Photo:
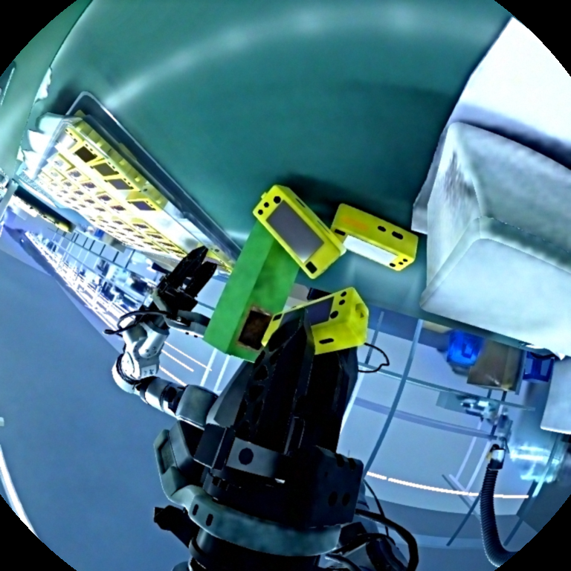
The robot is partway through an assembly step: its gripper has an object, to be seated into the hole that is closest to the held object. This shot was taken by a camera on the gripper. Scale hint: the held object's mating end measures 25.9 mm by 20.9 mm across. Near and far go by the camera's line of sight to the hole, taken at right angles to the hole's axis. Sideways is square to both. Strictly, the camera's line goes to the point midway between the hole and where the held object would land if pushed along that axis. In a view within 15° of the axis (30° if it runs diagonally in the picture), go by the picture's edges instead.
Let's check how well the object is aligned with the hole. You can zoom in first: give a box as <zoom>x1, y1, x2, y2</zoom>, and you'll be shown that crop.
<zoom>170, 210, 410, 450</zoom>
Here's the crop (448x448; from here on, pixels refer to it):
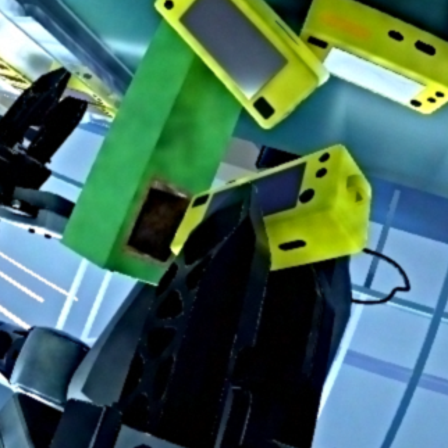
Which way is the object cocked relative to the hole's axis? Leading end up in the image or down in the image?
down
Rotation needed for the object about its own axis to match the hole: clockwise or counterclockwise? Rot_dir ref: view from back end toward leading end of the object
counterclockwise
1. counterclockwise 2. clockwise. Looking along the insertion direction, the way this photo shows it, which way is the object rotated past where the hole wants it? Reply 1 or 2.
2
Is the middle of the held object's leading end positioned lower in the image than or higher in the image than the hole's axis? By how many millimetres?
lower, 0.5 mm
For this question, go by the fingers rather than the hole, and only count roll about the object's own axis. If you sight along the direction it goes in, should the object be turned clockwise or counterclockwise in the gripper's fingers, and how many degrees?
Counterclockwise, 5 degrees
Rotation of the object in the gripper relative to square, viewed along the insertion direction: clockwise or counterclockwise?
Clockwise
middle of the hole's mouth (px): (160, 223)
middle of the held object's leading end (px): (198, 238)
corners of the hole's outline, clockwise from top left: (153, 179), (193, 200), (167, 263), (124, 248)
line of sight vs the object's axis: 47 degrees
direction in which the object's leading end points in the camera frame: [-0.74, 0.32, 0.60]
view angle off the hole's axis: 42 degrees
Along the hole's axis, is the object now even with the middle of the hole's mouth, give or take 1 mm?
no
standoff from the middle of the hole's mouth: 23.1 mm
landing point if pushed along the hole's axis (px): (157, 223)
